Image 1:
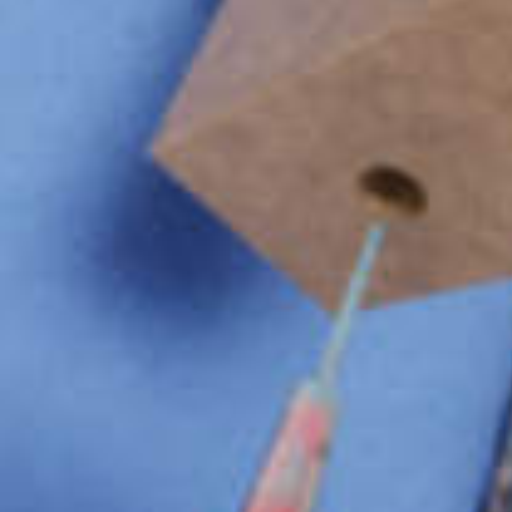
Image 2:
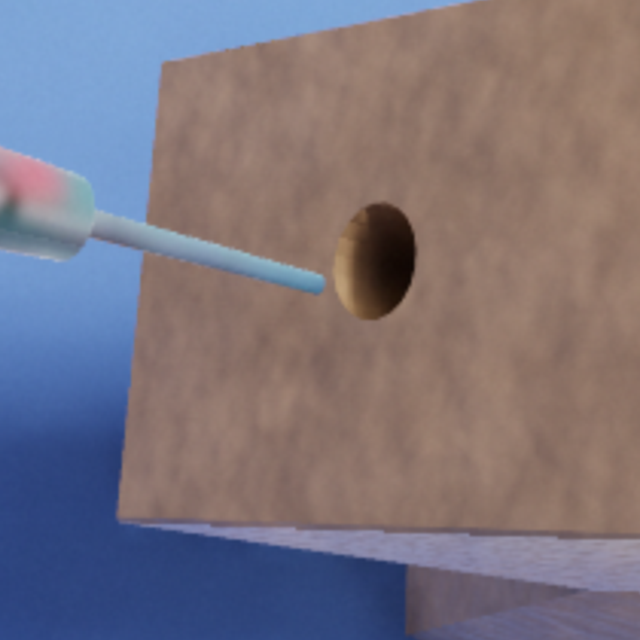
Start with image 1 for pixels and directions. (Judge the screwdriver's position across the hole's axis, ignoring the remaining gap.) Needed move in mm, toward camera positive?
3 mm
